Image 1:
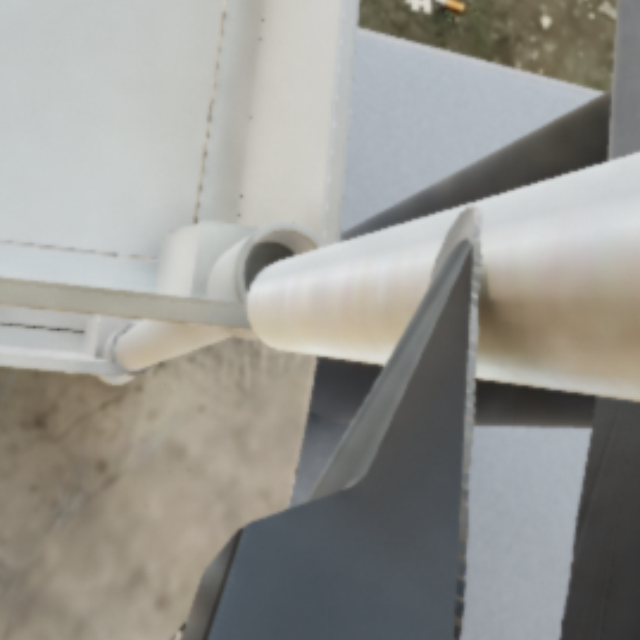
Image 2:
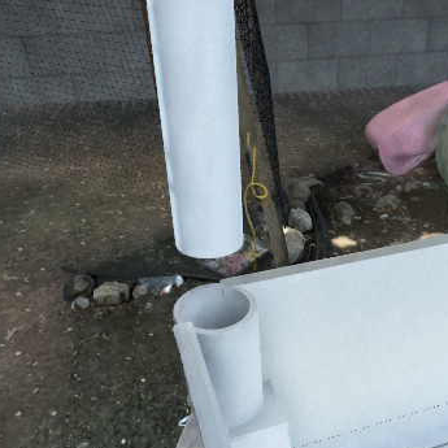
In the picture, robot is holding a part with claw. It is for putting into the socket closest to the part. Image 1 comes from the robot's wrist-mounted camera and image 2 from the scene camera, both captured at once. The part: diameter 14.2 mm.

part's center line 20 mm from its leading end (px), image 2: [202, 149]
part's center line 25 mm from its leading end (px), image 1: [317, 302]
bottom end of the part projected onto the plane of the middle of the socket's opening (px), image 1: [273, 310]
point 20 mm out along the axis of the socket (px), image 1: [312, 260]
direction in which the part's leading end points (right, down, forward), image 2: [-0.02, 0.83, 0.55]
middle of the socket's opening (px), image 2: [215, 306]
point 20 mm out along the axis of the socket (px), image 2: [205, 226]
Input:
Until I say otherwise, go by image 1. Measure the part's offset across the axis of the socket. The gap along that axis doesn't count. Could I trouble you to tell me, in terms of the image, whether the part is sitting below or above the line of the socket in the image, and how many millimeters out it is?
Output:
Below, 6.2 mm
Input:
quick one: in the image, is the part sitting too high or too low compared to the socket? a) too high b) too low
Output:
b
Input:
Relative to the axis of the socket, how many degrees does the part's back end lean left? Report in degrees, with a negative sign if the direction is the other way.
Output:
3
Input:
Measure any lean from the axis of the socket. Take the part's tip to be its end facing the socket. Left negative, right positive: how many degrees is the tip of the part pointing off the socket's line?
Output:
3°
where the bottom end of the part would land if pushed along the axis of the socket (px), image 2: [215, 289]
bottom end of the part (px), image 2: [210, 243]
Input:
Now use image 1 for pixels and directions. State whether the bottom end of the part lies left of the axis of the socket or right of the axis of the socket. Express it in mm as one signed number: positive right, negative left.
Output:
-2.0
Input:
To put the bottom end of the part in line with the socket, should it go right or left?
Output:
right
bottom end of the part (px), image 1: [288, 304]
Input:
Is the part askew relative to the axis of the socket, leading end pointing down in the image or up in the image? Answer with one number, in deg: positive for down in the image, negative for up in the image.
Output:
-4
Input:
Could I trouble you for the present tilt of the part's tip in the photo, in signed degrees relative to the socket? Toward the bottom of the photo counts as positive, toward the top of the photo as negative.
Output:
-4°
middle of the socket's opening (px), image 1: [285, 273]
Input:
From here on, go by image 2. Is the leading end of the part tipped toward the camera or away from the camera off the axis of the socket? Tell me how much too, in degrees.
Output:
toward, 5°
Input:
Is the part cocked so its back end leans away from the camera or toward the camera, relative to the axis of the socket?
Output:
away
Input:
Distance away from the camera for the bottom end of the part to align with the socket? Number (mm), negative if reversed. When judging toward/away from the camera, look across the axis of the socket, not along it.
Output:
-6.5
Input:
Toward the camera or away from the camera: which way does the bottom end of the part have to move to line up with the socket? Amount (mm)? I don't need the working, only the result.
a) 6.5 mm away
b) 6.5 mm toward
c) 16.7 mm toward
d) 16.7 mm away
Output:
b
